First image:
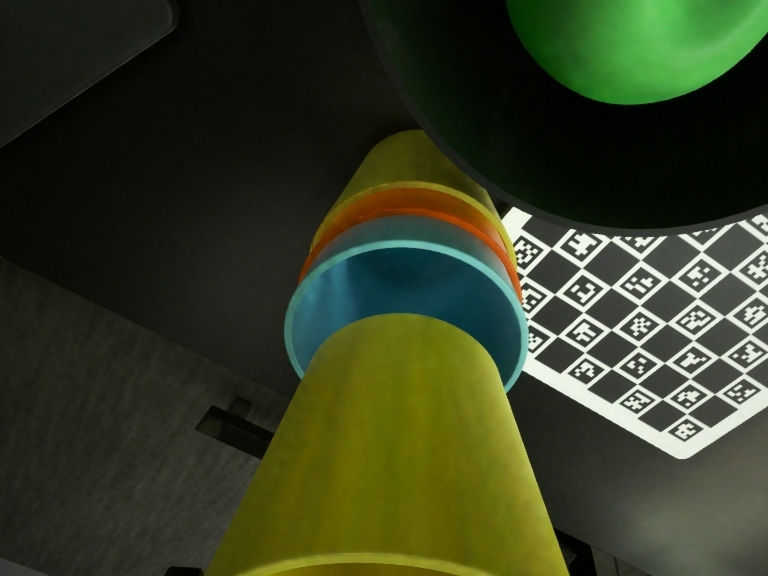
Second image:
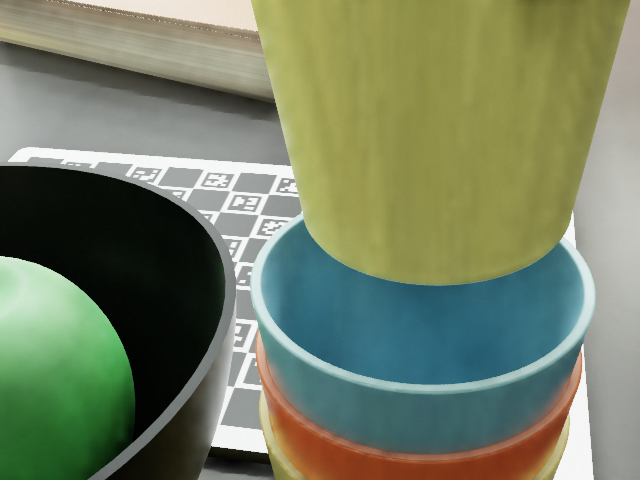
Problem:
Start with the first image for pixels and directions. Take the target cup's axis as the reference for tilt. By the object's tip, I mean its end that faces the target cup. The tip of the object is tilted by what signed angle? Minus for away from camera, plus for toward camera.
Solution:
-2°

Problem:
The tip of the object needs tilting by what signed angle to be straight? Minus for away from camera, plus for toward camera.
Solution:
+2°

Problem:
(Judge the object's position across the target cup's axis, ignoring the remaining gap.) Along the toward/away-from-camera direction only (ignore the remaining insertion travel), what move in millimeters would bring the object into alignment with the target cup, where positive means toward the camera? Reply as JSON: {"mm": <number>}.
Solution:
{"mm": 3.2}

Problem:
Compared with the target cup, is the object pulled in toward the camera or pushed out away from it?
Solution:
Pushed out
